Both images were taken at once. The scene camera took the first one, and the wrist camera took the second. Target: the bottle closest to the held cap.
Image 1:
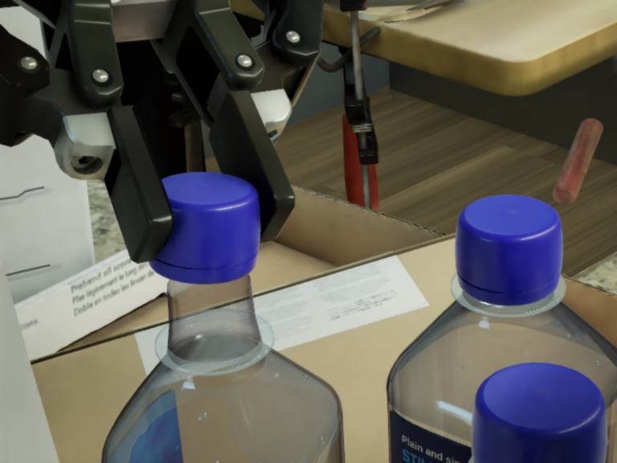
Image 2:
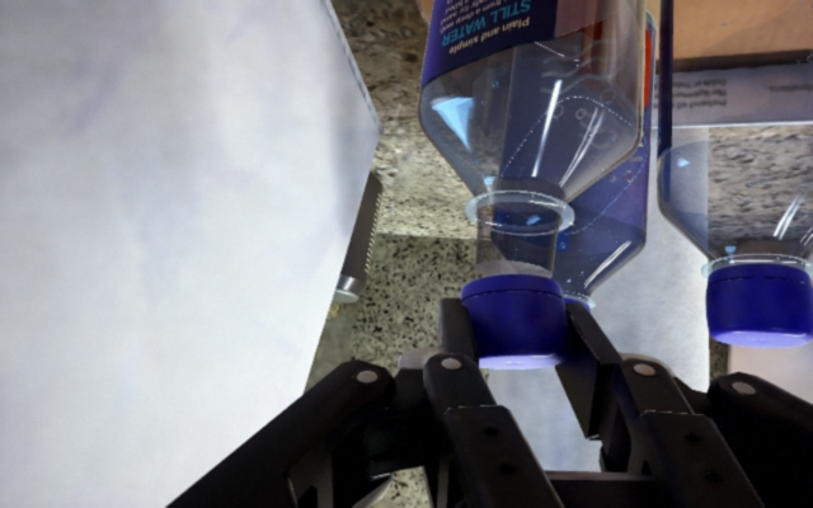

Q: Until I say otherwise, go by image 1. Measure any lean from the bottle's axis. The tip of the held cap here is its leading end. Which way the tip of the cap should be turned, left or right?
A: It should be turned to the right.
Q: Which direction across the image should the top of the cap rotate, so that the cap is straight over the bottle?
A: Left
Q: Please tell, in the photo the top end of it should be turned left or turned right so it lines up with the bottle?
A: left
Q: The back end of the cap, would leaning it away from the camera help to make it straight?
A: No
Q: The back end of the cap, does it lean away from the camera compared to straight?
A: Yes
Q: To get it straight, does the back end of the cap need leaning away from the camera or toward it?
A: Toward the camera
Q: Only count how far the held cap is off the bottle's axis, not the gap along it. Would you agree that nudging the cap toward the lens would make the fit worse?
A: No
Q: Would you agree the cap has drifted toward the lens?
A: No
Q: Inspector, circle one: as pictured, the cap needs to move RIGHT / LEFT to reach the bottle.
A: Right
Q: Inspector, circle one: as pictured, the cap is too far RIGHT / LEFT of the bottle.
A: Left
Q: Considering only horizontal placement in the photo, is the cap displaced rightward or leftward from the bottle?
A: It's displaced leftward.
